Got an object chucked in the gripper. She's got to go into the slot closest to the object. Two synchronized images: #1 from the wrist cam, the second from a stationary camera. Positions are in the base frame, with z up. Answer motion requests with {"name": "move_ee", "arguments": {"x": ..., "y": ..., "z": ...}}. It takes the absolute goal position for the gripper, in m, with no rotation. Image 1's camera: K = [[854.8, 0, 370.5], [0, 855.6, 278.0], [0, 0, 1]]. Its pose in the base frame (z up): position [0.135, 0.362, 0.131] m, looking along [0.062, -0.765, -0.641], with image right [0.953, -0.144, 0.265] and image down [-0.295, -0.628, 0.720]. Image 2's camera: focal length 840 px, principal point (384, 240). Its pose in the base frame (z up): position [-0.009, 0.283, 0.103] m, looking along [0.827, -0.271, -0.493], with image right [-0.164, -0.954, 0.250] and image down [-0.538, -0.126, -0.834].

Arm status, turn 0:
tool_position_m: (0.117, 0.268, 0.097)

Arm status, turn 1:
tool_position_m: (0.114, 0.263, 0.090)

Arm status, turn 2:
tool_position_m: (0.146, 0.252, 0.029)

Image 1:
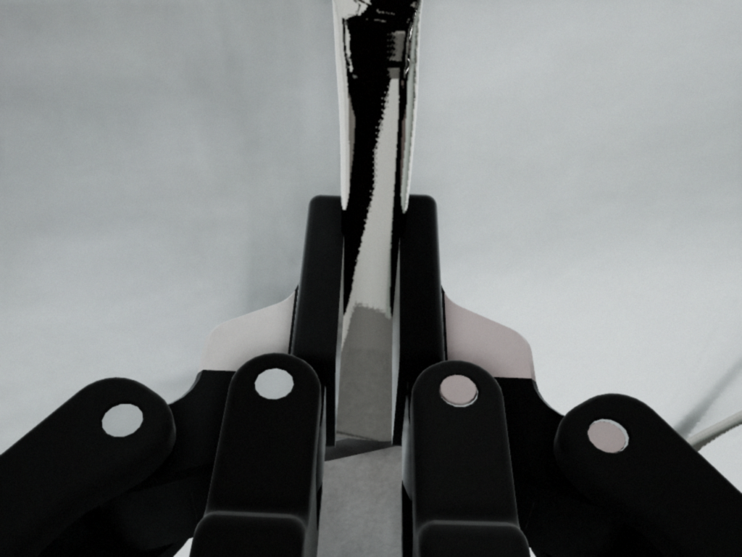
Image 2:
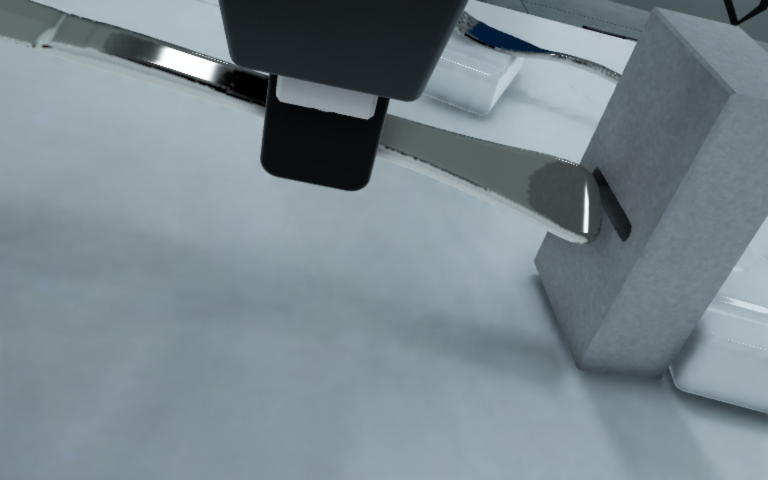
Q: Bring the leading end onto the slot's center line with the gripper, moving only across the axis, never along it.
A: {"name": "move_ee", "arguments": {"x": 0.148, "y": 0.252, "z": 0.030}}

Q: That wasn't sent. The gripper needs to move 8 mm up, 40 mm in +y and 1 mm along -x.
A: {"name": "move_ee", "arguments": {"x": 0.145, "y": 0.292, "z": 0.037}}

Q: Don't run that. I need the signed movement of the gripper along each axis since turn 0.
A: (0.029, -0.016, -0.068)
